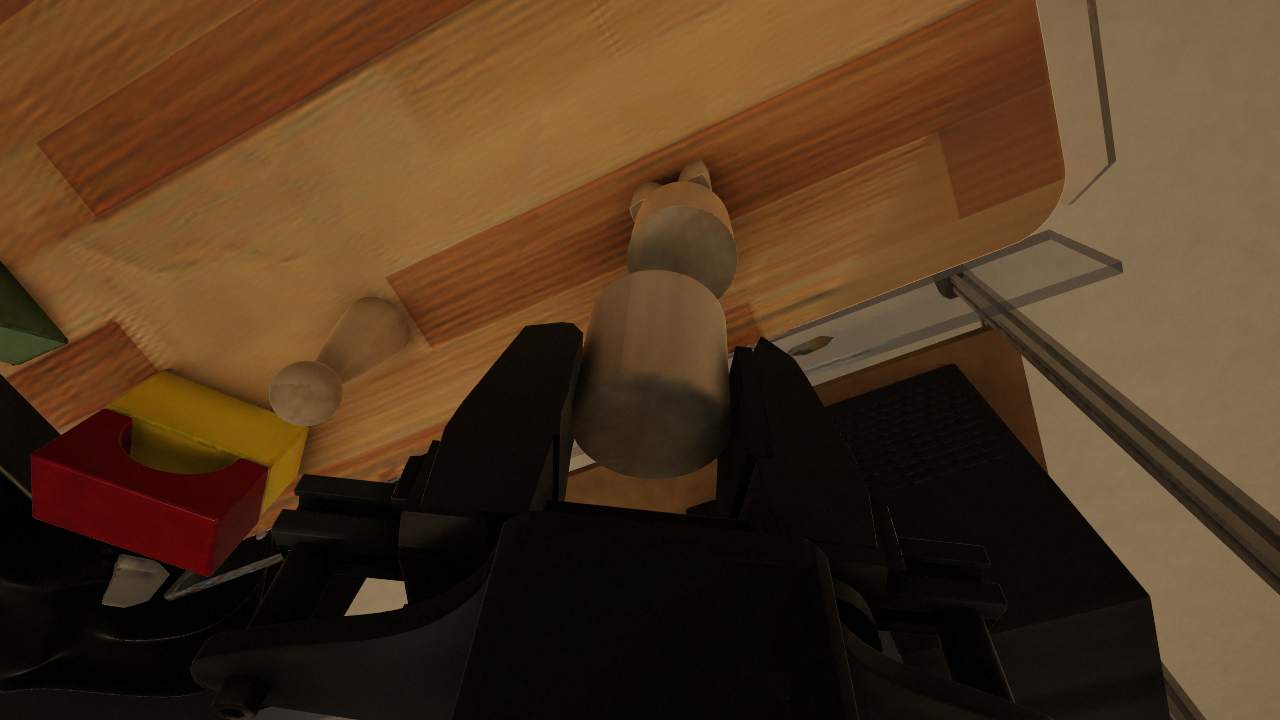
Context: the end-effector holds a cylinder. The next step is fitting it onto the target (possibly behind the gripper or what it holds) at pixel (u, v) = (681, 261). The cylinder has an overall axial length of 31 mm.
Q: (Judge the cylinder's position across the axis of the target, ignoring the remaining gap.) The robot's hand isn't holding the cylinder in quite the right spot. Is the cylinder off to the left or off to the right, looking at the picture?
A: It's off to the left.

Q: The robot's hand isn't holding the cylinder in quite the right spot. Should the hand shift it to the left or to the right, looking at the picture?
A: It should shift it to the right.

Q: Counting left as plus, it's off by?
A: 4.9 mm

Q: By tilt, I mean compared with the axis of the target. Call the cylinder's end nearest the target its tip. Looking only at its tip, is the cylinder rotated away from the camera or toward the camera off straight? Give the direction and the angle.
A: Toward the camera, 15.9°

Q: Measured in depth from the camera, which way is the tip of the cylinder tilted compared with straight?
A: Toward the camera

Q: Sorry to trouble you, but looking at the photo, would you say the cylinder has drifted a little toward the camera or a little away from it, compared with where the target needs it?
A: away

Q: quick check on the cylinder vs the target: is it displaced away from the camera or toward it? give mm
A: away from the camera, 3.3 mm

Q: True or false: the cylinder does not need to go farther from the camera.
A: True
